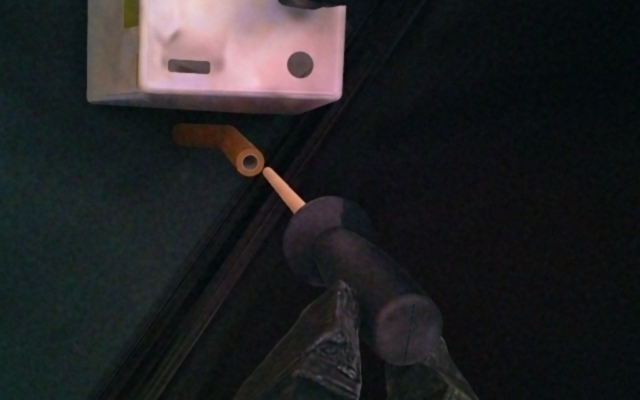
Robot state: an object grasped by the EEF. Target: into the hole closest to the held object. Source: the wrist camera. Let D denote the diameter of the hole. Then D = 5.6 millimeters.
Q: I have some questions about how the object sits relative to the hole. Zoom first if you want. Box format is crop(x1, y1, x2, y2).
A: crop(220, 120, 320, 220)
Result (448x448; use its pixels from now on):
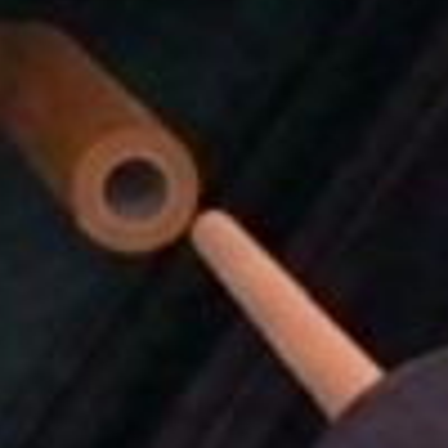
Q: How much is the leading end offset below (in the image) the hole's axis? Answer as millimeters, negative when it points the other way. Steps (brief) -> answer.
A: Leading end at (211, 230), hole at (135, 190)
Gap along the axis ≈ 10.5 mm
Pushed straight in, it lands at (184, 203)
Its miss has a component of 16.1 px toward the bottom of the picture
Scale that way ≈ 11.74 px/mm
Offset = 16.1 / 11.74 = 1.4 mm
=> 1.4
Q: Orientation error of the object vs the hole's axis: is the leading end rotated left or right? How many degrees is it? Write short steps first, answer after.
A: Leading end at (211, 230)
50 mm back along its center line: (363, 402)
If it were straight, that would be at (374, 398)
The difference has a component of 11.6 px left
At about 14.8 px/mm, that's 11.6 / 14.8 = 0.8 mm
Its tail end leans asin(0.8 / 50) = 1° that way, so its leading end points right
=> 1° right
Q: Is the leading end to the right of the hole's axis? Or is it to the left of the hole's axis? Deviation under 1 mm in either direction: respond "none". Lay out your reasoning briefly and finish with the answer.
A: Leading end at (211, 230), hole at (135, 190)
Gap along the axis ≈ 10.5 mm
Pushed straight in, it lands at (184, 203)
Its miss has a component of 48.7 px right
Scale that way ≈ 11.84 px/mm
Offset = 48.7 / 11.84 = 4.1 mm
=> right
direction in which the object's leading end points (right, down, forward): [-0.27, -0.26, 0.93]
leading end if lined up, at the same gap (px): (160, 217)
